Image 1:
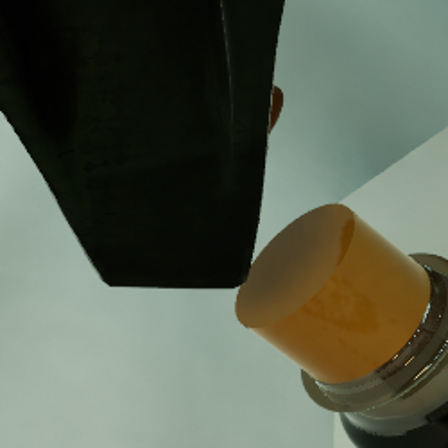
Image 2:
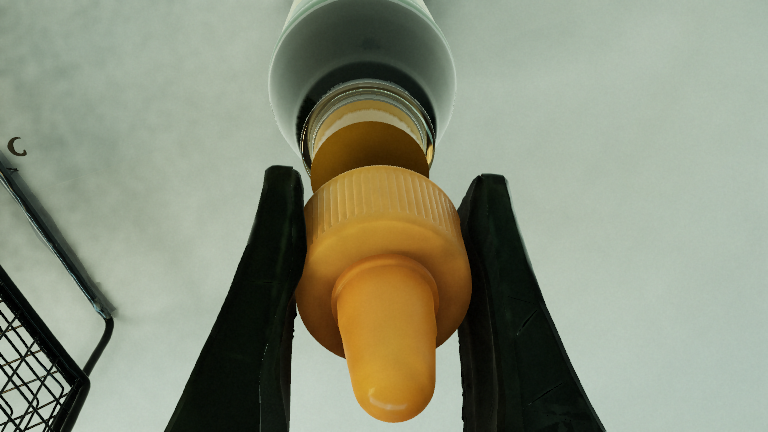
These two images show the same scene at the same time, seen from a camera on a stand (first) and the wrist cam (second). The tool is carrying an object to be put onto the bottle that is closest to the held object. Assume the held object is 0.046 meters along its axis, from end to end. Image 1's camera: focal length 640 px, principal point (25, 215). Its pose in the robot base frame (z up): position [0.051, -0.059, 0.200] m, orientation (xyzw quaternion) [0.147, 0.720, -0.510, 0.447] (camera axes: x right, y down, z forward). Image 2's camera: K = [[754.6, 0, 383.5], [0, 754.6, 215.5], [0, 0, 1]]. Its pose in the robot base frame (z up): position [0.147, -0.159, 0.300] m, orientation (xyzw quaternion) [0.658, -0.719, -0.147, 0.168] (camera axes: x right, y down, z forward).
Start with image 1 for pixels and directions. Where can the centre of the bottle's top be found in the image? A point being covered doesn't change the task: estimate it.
(290, 264)
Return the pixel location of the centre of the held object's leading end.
(207, 167)
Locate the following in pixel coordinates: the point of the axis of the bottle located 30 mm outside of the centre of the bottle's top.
(149, 153)
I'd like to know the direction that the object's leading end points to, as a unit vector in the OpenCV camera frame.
[0.77, 0.63, 0.08]
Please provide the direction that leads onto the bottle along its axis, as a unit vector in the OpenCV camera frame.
[0.79, 0.60, 0.08]
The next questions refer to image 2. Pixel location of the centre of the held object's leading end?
(378, 240)
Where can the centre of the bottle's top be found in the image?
(369, 177)
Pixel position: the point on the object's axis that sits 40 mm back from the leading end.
(395, 377)
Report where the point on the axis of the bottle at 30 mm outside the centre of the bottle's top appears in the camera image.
(374, 243)
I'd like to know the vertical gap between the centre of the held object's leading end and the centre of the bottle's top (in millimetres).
21.4 mm
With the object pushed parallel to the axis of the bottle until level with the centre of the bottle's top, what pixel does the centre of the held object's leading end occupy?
(374, 194)
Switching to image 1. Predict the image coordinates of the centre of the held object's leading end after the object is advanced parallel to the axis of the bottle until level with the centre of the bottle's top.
(308, 247)
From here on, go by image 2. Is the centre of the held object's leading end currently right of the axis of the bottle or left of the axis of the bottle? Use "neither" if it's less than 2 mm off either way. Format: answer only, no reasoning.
neither
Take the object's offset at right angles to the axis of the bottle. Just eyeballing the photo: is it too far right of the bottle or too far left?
It's too far right.
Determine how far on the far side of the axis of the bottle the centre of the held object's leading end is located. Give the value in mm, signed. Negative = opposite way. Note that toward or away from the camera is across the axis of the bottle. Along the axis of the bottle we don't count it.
4.0
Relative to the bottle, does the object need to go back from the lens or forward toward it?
Forward toward the lens, 4.0 mm.
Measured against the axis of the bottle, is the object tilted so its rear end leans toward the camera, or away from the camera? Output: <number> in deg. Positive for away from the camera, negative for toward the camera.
2
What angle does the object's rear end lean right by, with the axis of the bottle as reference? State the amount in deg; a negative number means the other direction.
1
